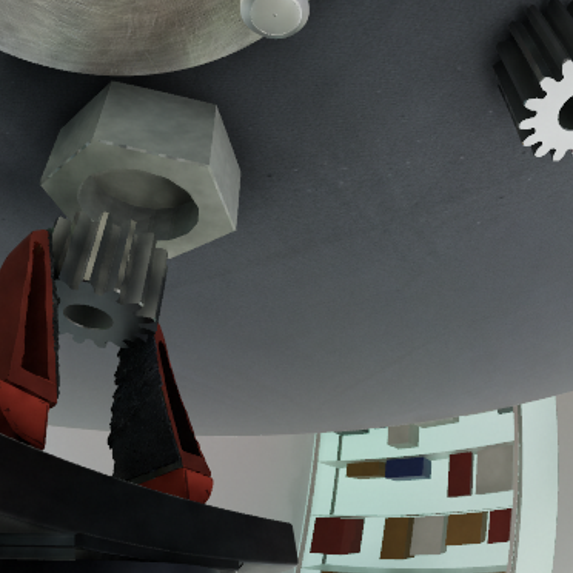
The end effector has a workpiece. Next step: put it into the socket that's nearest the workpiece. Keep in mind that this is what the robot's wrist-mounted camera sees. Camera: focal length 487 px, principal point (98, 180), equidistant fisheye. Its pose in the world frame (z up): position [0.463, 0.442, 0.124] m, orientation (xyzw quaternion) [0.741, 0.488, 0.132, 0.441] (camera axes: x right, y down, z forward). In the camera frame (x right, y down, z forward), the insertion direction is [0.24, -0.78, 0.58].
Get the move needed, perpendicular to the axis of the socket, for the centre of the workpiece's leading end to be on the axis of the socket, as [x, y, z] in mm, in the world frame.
[1.7, 7.0, 0.0]
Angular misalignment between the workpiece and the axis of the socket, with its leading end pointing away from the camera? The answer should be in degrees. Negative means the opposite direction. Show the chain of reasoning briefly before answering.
If it were straight, the workpiece would be seen about 63° from end-on
It's seen about 55° from end-on
Its rear end leans 63 - 55 = 8° nearer to the camera, so its leading end points further from the camera
Answer: 8
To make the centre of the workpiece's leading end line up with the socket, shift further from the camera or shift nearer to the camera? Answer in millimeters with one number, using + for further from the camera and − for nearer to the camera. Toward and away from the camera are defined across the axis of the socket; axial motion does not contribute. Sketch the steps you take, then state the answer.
Leading end at (106, 252), socket at (137, 208)
Gap along the axis ≈ 18.3 mm
Pushed straight in, it lands at (117, 207)
Its miss has a component of 4.0 px further from the camera
Scale that way ≈ 1.55 px/mm
Offset = 4.0 / 1.55 = 2.6 mm
Answer: -2.6
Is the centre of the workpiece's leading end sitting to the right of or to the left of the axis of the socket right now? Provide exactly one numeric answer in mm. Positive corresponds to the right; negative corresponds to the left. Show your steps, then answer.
Leading end at (106, 252), socket at (137, 208)
Gap along the axis ≈ 18.3 mm
Pushed straight in, it lands at (117, 207)
Its miss has a component of 19.0 px to the left
Scale that way ≈ 2.84 px/mm
Offset = 19.0 / 2.84 = 6.7 mm
Answer: -6.7
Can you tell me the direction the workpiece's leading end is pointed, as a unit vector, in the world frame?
[0.10, -0.07, -0.99]
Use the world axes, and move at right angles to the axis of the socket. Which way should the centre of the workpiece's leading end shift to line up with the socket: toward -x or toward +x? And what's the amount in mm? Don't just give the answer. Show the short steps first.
Move to the right ≈ 6.7 mm, along [0.57, 0.82, 0.00]
Move further from the camera ≈ -2.6 mm, along [0.82, -0.57, 0.00]
x: 6.7 × 0.57 + -2.6 × 0.82 = 1.7 mm
Answer: +x, 1.7 mm
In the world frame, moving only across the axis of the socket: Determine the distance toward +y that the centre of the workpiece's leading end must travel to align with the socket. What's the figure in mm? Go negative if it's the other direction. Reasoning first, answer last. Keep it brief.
Move to the right ≈ 6.7 mm, along [0.57, 0.82, 0.00]
Move further from the camera ≈ -2.6 mm, along [0.82, -0.57, 0.00]
y: 6.7 × 0.82 + -2.6 × -0.57 = 7.0 mm
Answer: 7.0
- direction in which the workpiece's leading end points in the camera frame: [0.23, -0.70, 0.67]
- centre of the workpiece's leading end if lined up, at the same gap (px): (126, 253)
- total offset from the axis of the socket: 7.2 mm
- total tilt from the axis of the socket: 7°
